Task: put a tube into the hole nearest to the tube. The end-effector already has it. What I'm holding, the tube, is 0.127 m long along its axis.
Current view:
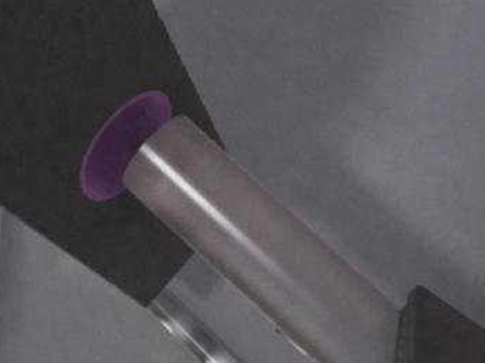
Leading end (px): (150, 147)
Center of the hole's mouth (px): (128, 147)
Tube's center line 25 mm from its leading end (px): (234, 223)
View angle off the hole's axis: 61°
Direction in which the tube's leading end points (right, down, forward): [-0.74, -0.65, 0.16]
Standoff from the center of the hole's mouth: 3 mm
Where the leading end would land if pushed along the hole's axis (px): (141, 140)
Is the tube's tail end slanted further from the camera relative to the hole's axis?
Yes
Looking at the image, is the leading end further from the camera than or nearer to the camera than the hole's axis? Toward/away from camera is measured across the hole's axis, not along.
Further
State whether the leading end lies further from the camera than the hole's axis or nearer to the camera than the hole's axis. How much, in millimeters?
3 mm further
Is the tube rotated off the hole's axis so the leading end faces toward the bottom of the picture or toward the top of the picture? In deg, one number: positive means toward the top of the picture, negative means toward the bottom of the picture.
4
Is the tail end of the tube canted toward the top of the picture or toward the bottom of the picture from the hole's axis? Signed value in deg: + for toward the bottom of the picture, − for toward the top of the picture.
4
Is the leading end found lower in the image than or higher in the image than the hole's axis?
Higher
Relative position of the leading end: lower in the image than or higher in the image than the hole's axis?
Higher
